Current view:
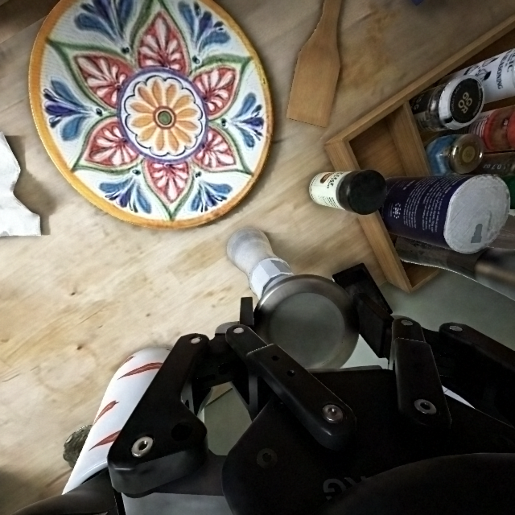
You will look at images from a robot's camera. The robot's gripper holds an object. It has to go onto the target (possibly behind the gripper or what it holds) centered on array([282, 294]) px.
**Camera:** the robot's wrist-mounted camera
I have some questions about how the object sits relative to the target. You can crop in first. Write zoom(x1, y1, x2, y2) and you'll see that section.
zoom(230, 220, 400, 390)
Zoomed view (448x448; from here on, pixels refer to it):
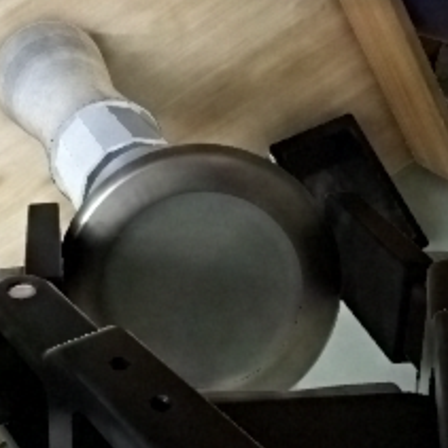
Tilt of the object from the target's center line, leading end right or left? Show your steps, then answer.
Leading end at (159, 219)
50 mm back along its center line: (190, 271)
If it were straight, that would be at (228, 308)
The difference has a component of 36.9 px left
At about 3.89 px/mm, that's 36.9 / 3.89 = 9.5 mm
Its tail end leans asin(9.5 / 50) = 11° that way, so its leading end points right
Answer: Right
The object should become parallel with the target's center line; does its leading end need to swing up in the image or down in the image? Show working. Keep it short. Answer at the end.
Leading end at (159, 219)
50 mm back along its center line: (190, 271)
If it were straight, that would be at (228, 308)
The difference has a component of 36.8 px up in the image
At about 3.64 px/mm, that's 36.8 / 3.64 = 10.1 mm
Its tail end leans asin(10.1 / 50) = 12° that way, so its leading end points down in the image
Answer: Up
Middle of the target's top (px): (138, 195)
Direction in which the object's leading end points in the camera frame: [-0.02, -0.08, 1.00]
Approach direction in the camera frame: [-0.22, -0.27, 0.94]
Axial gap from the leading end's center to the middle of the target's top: 24.5 mm
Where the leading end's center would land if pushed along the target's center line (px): (136, 188)
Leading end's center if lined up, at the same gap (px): (162, 226)
